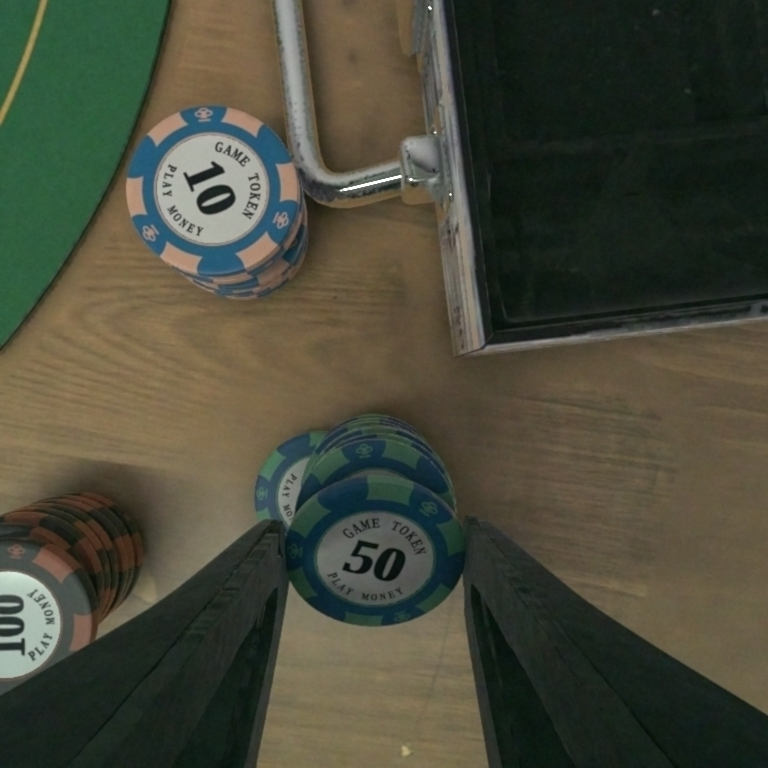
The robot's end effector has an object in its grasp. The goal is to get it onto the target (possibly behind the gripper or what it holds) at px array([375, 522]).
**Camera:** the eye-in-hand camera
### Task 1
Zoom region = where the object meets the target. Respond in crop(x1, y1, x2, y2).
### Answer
crop(140, 330, 480, 670)
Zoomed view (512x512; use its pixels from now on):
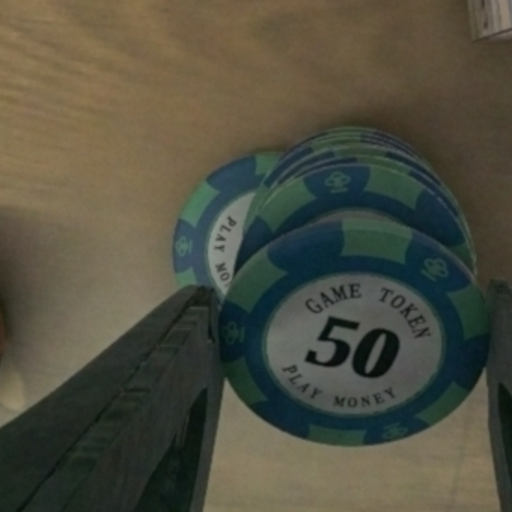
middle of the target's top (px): [354, 289]
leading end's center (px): [354, 331]
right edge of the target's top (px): [478, 287]
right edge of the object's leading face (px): [487, 329]
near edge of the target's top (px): [352, 165]
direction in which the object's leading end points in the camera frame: [-0.02, -0.34, 0.94]
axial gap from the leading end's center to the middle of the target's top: 7.2 mm
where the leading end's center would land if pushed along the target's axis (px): [354, 313]
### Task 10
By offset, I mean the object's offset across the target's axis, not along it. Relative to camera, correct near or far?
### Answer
Near
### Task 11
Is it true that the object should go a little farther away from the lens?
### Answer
No
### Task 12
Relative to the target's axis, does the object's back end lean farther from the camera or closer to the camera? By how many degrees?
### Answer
farther, 20°
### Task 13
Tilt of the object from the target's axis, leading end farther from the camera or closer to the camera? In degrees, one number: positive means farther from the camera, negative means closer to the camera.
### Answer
-20
